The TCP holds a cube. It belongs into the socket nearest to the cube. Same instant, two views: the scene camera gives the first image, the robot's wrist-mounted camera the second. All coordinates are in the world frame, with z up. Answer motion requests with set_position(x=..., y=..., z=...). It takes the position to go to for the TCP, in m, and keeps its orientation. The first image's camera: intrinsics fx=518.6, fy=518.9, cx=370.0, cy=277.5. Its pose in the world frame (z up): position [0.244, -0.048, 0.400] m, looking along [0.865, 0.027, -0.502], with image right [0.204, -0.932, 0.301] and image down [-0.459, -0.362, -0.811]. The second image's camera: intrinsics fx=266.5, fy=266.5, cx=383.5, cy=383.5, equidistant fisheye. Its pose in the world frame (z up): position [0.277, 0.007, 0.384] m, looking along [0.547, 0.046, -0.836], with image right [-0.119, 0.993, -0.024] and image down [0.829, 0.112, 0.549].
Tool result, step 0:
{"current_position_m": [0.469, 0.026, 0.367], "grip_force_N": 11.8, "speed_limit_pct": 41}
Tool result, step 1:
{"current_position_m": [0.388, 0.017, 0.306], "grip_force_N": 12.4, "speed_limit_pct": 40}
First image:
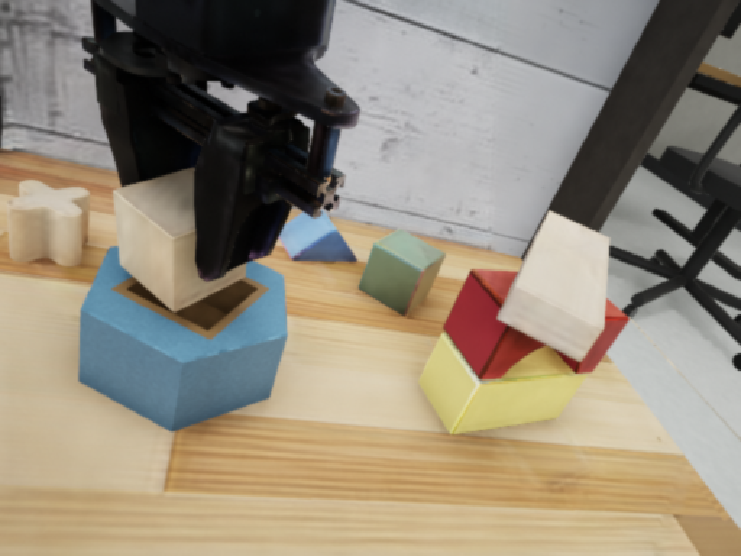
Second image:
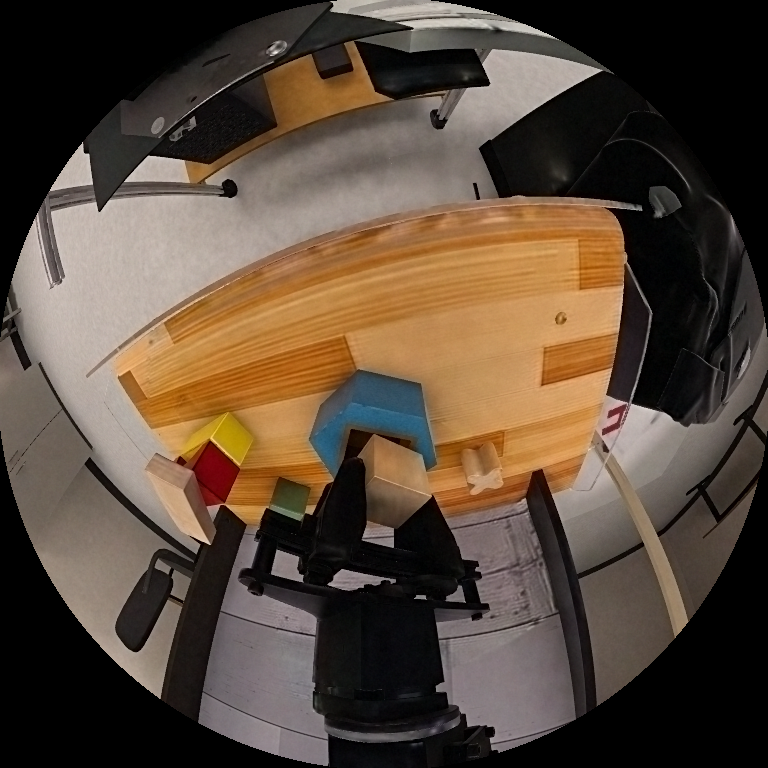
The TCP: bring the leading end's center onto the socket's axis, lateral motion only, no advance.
set_position(x=0.387, y=0.012, z=0.306)
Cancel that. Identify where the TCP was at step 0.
[0.469, 0.026, 0.367]
